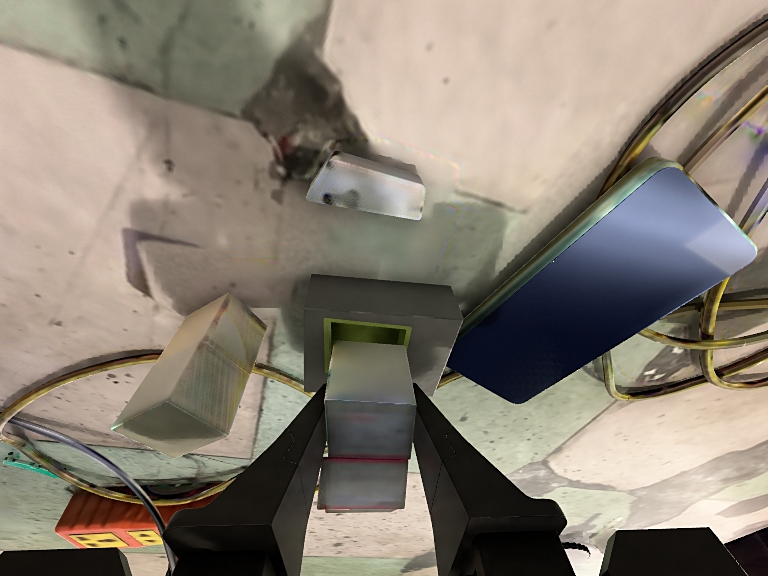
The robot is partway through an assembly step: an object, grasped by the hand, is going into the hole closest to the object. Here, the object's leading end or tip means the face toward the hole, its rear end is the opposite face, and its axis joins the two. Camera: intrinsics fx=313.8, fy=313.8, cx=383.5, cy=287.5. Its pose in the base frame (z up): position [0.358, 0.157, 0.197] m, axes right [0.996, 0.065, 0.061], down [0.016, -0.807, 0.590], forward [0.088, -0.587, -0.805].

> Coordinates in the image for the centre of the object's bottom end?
[369, 367]

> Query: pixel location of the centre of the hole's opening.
[365, 349]

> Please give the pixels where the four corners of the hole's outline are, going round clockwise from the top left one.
[329, 322], [409, 327], [397, 373], [326, 370]

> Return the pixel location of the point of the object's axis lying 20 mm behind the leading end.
[369, 394]

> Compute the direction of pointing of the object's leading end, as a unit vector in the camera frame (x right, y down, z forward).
[-0.04, -0.41, 0.91]

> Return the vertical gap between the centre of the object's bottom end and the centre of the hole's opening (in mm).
11

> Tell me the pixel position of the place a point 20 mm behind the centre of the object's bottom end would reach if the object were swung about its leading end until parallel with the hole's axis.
[370, 399]

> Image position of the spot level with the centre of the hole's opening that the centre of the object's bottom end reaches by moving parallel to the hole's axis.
[369, 352]

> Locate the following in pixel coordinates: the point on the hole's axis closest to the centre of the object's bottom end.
[366, 365]

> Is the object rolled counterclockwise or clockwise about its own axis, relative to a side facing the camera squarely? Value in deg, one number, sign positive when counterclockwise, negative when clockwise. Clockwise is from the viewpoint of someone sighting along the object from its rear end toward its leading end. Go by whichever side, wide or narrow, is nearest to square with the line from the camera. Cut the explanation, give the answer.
-3.4

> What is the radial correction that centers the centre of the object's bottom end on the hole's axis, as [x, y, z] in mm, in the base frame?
[-1.9, 1.9, 0.0]

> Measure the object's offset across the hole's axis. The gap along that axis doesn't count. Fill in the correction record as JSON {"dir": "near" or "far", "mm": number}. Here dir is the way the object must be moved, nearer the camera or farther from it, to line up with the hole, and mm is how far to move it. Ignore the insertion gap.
{"dir": "near", "mm": 2}

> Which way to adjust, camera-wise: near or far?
Near.

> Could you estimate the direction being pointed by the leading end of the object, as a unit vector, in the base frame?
[0.03, -0.21, -0.98]

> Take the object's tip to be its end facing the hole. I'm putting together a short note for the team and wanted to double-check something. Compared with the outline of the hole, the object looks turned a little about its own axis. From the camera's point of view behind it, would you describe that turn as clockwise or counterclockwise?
Counterclockwise

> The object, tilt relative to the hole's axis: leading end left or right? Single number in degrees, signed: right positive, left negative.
1.2

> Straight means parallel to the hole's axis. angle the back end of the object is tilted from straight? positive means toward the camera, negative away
+12.0°

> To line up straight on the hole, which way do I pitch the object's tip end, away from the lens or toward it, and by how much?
Toward the lens, 12.0°

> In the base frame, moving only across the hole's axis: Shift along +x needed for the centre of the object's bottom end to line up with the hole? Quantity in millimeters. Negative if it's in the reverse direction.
-2

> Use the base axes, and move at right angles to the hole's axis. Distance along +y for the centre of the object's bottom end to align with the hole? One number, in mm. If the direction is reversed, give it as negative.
2

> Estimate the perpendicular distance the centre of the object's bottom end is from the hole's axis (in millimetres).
3
